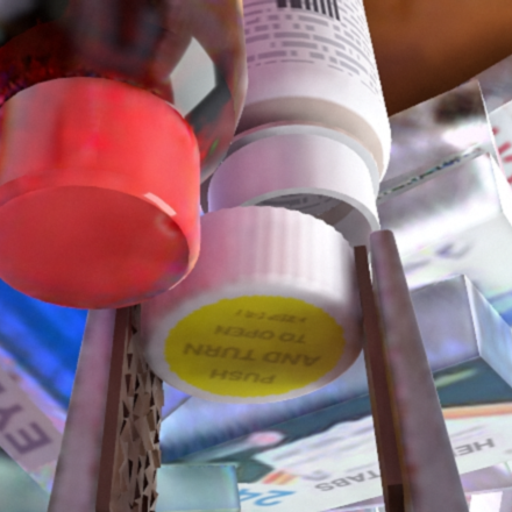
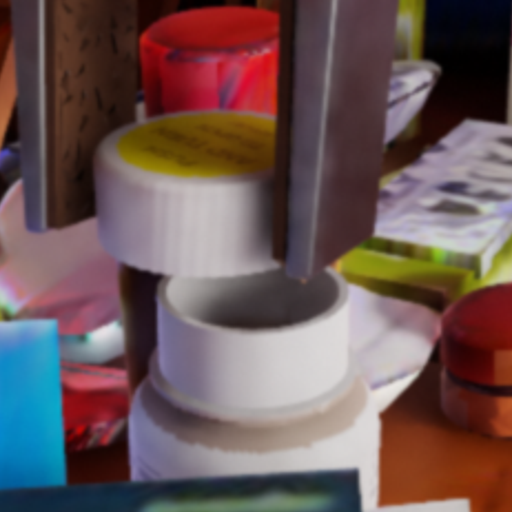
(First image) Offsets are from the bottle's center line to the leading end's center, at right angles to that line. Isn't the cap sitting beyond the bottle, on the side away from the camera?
No
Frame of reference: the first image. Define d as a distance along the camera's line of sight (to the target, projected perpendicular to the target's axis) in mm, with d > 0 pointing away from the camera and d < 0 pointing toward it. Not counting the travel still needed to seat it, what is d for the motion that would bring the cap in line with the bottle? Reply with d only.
2.1
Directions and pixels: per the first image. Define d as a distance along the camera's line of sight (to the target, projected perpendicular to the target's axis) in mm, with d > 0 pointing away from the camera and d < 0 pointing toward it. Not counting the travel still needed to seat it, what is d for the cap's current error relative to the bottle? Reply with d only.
-2.1
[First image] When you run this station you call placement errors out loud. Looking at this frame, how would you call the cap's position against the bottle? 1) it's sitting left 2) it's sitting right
1
